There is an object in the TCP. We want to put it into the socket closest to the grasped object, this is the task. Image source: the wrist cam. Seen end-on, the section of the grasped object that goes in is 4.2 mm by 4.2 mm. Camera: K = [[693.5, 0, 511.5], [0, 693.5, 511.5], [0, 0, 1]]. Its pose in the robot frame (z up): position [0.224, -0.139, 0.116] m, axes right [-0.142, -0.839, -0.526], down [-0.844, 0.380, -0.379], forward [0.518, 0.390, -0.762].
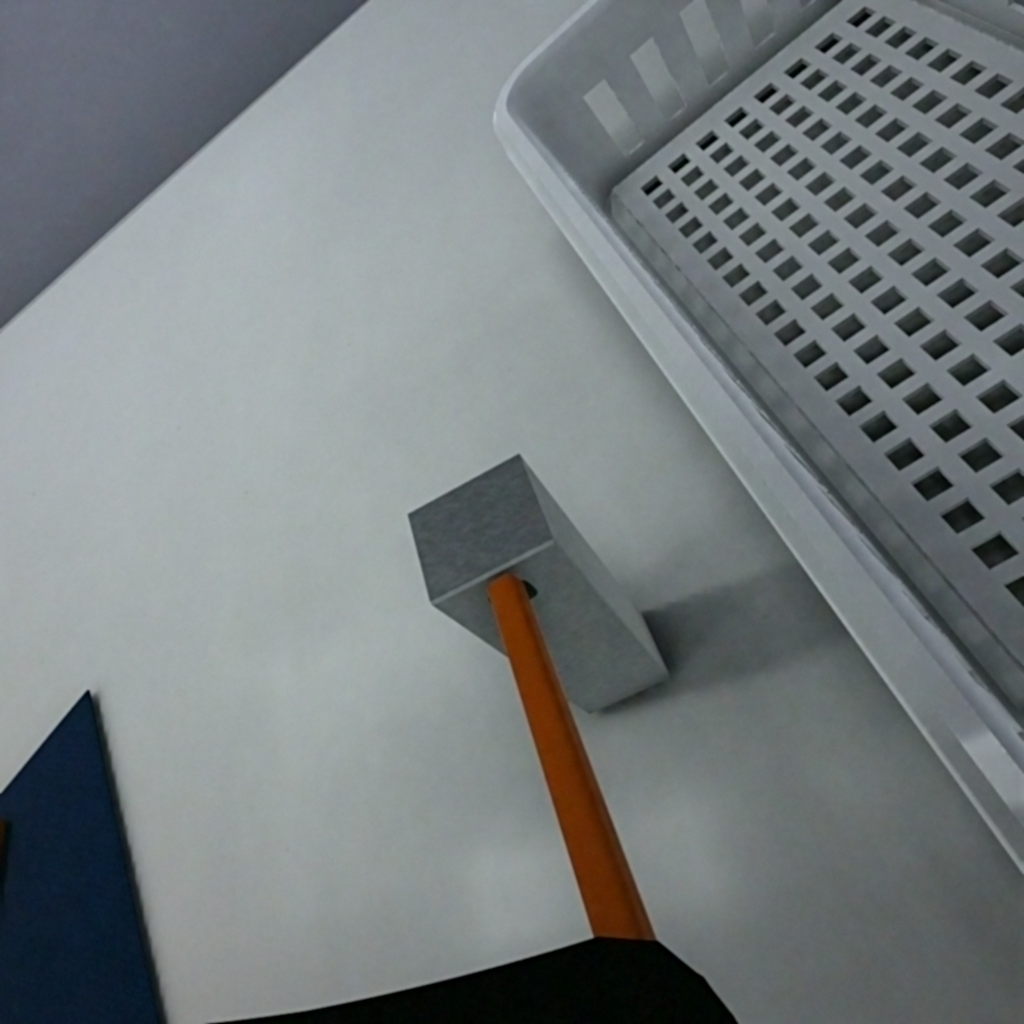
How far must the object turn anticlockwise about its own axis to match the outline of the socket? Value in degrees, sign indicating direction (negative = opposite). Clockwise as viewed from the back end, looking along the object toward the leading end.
-7
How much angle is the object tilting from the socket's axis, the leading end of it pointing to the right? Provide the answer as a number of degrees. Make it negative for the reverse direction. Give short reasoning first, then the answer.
Leading end at [504, 582]
30 mm back along its center line: [586, 824]
If it were straight, that would be at [585, 825]
The difference has a component of 1.1 px to the right
At about 9.84 px/mm, that's 1.1 / 9.84 = 0.1 mm
Its back end leans asin(0.1 / 30) = 0° that way
=> 0
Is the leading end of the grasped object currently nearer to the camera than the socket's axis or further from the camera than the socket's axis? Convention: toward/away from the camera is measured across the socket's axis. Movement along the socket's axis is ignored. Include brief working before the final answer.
Leading end at [504, 582], socket at [513, 595]
Gap along the axis ≈ 1.2 mm
Pushed straight in, it lands at [501, 574]
Its miss has a component of 23.6 px nearer to the camera
Scale that way ≈ 3.78 px/mm
Offset = 23.6 / 3.78 = 6.2 mm
=> nearer
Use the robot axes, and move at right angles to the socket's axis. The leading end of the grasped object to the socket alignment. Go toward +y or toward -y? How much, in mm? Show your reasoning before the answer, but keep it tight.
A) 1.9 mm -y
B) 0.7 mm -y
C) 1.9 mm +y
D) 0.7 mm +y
Move to the right ≈ 0.6 mm, along [0.16, -0.90, -0.41]
Move further from the camera ≈ 6.2 mm, along [-0.07, 0.40, -0.91]
y: 0.6 × -0.9 + 6.2 × 0.4 = 1.9 mm
=> C
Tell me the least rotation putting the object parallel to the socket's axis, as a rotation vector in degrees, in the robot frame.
[0, -1, 0]
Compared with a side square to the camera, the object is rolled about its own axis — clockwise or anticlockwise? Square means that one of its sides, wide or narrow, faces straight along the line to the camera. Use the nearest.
anticlockwise
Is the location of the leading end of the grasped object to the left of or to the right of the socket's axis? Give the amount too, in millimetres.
left, 0.6 mm
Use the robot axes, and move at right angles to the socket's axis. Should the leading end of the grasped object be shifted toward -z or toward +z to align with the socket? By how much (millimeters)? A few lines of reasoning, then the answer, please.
Move to the right ≈ 0.6 mm, along [0.16, -0.90, -0.41]
Move further from the camera ≈ 6.2 mm, along [-0.07, 0.40, -0.91]
z: 0.6 × -0.41 + 6.2 × -0.91 = -5.9 mm
=> -z, 5.9 mm
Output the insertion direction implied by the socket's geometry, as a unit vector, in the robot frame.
[0.99, 0.17, 0.00]
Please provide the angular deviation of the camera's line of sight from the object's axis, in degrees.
59 deg
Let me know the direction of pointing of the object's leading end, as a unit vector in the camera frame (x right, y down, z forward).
[-0.29, -0.76, 0.59]
